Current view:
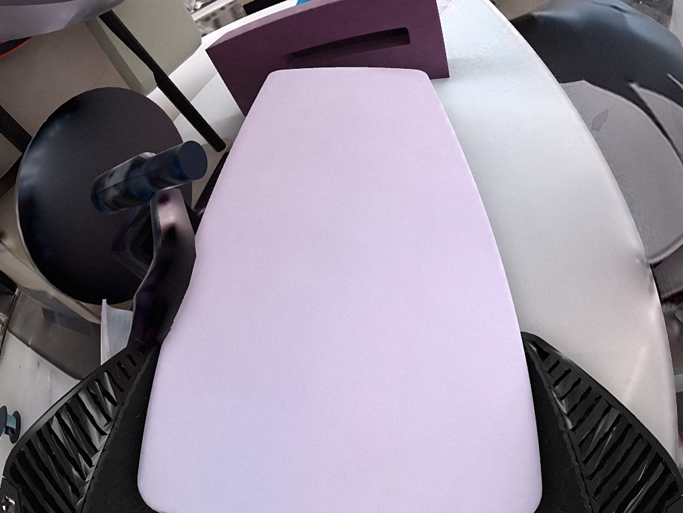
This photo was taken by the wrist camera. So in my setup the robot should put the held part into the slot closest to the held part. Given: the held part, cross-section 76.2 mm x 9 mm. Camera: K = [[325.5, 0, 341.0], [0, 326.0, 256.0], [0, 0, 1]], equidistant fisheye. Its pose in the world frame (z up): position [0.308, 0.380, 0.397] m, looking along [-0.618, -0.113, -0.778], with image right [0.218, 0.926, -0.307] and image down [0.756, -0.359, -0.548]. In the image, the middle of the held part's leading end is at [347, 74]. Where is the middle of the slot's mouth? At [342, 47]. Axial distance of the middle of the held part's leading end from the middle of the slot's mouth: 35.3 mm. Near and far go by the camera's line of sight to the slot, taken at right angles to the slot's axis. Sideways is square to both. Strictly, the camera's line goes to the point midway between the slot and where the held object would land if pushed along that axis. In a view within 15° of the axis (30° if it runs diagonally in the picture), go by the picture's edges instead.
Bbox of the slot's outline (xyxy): [279, 26, 411, 70]
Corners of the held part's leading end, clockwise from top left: [273, 69], [421, 69], [419, 84], [276, 85]
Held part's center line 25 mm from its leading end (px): [347, 95]
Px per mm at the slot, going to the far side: 1.5
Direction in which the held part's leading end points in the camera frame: [0.02, -0.81, 0.59]
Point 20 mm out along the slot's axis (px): [335, 60]
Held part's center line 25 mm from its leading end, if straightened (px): [338, 98]
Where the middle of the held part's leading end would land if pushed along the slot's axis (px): [357, 49]
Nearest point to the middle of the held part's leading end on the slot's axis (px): [329, 72]
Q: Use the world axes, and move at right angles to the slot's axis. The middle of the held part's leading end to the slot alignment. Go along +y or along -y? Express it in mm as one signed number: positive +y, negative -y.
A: -8
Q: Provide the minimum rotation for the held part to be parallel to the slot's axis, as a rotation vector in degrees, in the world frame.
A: [0, 1, -9]
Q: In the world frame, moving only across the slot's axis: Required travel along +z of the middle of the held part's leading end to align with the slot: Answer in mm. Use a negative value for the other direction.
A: +3
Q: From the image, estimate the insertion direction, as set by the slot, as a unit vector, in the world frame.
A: [-0.92, 0.40, 0.00]
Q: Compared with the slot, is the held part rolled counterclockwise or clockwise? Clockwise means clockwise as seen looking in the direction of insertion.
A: Clockwise
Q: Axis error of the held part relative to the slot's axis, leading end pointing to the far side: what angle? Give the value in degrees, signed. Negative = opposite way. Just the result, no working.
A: +7
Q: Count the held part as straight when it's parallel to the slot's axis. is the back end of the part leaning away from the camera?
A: no
